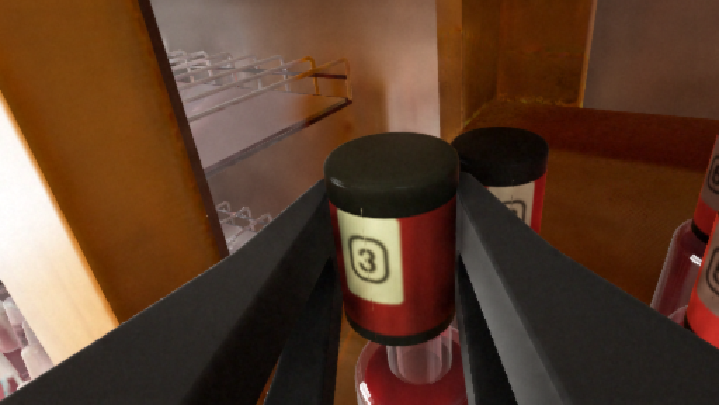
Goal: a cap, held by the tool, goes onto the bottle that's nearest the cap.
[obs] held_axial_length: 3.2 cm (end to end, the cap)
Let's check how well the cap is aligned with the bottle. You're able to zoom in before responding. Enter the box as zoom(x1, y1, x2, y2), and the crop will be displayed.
zoom(230, 90, 530, 390)
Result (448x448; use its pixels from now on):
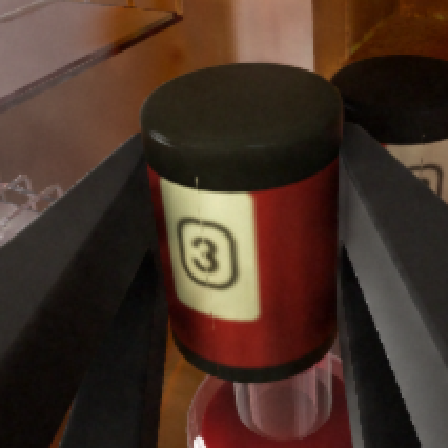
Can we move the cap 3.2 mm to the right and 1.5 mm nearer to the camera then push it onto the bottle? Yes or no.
Yes. It's already straight, so go ahead.
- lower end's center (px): (253, 320)
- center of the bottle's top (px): (279, 340)
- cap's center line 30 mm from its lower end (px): (240, 111)
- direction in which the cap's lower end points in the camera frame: [0.09, 0.87, 0.49]
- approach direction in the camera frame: [0.11, 0.86, 0.50]
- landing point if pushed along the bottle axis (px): (254, 333)
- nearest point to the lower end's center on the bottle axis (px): (278, 327)
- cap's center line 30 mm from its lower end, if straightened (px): (236, 113)
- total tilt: 1°
